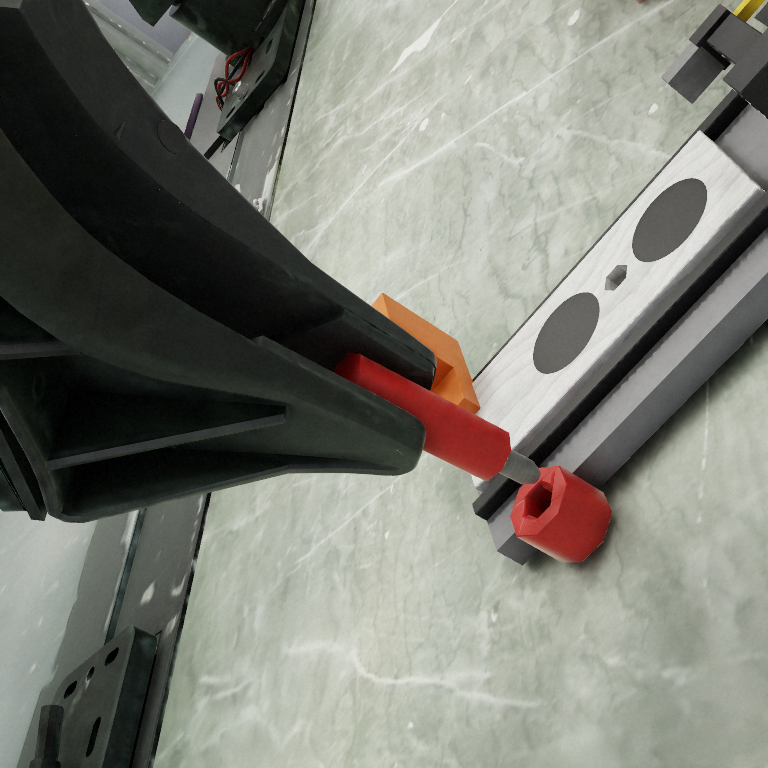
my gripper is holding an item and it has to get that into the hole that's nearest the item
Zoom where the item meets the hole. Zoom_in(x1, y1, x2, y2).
zoom_in(440, 380, 610, 550)
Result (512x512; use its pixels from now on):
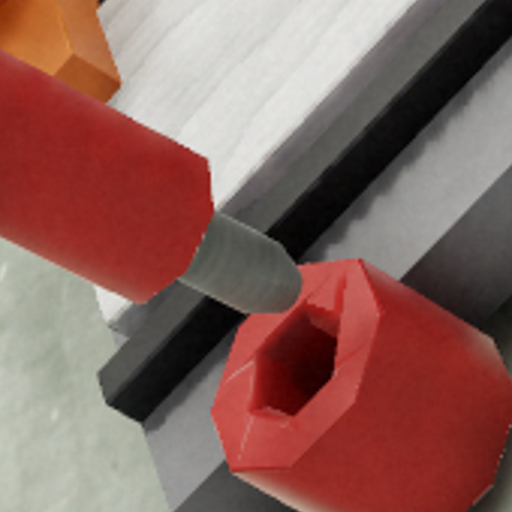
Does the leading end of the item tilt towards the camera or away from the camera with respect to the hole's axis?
Away
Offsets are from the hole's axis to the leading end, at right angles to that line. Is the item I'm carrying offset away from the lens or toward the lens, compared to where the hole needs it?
It's offset toward the lens.
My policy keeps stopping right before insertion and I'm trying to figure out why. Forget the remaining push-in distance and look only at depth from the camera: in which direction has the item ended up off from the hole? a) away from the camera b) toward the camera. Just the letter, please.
b
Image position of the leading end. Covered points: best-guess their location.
(288, 291)
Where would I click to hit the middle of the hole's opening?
(293, 364)
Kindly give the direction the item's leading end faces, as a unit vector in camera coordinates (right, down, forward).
[0.79, 0.41, 0.45]
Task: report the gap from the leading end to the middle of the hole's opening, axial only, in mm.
5 mm
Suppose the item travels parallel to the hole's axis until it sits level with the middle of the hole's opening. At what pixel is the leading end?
(338, 322)
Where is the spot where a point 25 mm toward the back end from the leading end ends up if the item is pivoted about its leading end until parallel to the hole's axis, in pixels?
(40, 142)
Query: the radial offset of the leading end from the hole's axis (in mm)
5 mm
